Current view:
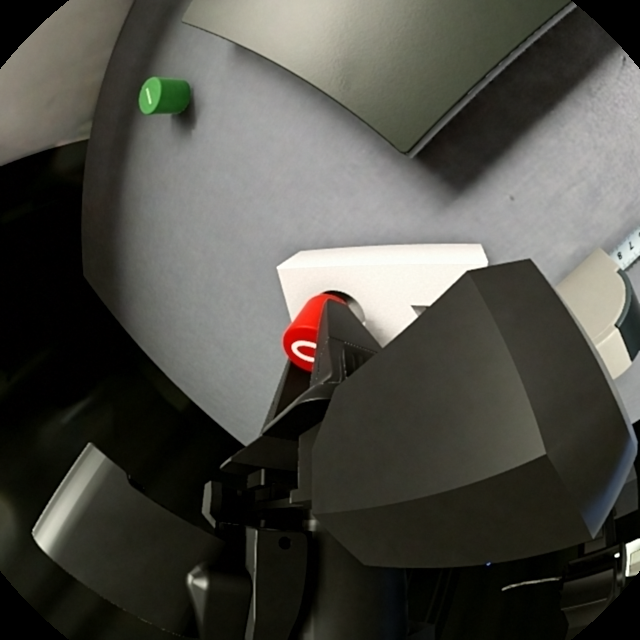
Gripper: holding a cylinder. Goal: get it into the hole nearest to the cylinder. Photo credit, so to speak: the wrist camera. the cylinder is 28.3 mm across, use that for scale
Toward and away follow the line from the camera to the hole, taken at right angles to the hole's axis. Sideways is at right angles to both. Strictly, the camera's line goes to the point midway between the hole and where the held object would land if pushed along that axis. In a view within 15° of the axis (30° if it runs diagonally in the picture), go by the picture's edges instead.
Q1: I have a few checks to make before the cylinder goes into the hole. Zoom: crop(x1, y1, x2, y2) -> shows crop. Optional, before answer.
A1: crop(280, 250, 400, 370)
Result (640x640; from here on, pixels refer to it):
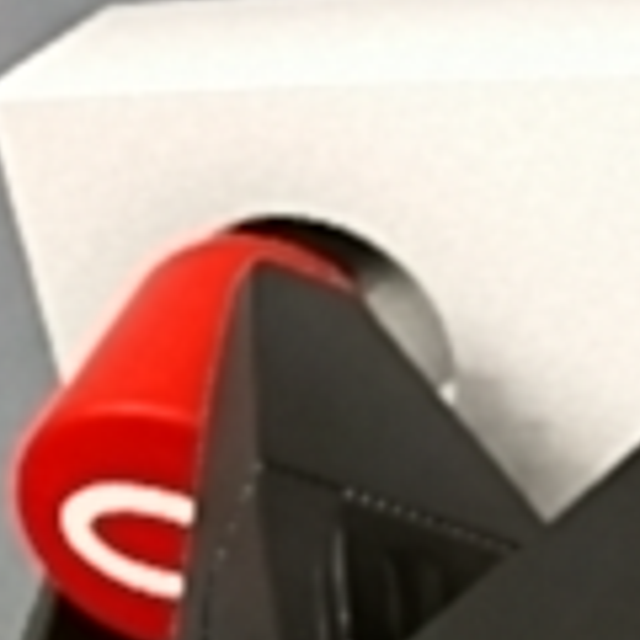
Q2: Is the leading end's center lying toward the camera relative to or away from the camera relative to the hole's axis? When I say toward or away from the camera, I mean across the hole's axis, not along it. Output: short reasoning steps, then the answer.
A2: Leading end at (262, 355), hole at (306, 353)
Gap along the axis ≈ 6.8 mm
Pushed straight in, it lands at (287, 322)
Its miss has a component of 13.3 px toward the camera
Scale that way ≈ 7.77 px/mm
Offset = 13.3 / 7.77 = 1.7 mm
Final answer: Toward
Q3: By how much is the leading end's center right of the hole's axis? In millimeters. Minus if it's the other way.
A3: -3.5
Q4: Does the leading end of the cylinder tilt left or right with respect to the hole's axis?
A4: Left
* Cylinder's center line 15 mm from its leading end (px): (211, 447)
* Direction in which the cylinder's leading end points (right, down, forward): [0.33, -0.57, 0.75]
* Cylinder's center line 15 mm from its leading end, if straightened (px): (199, 437)
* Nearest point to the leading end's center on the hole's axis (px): (282, 387)
